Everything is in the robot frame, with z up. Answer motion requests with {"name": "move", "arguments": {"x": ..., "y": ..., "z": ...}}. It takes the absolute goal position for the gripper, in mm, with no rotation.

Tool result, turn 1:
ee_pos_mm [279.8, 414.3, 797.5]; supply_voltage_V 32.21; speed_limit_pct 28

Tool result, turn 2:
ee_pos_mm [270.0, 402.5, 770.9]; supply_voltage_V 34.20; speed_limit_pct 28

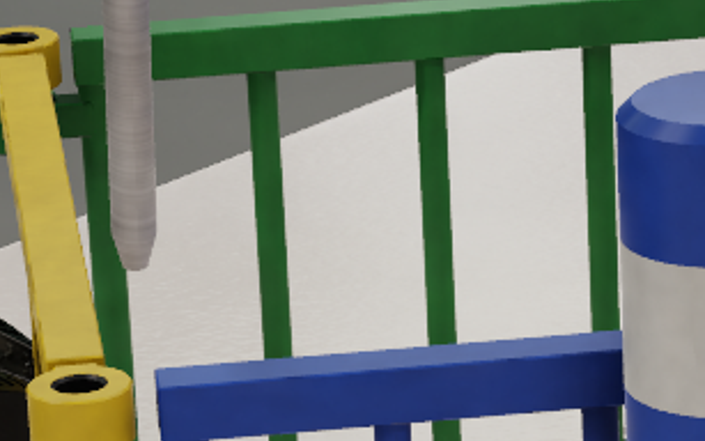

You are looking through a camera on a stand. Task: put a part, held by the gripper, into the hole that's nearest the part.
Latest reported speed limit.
28%
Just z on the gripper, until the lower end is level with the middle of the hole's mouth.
{"name": "move", "arguments": {"x": 270.0, "y": 402.5, "z": 755.0}}
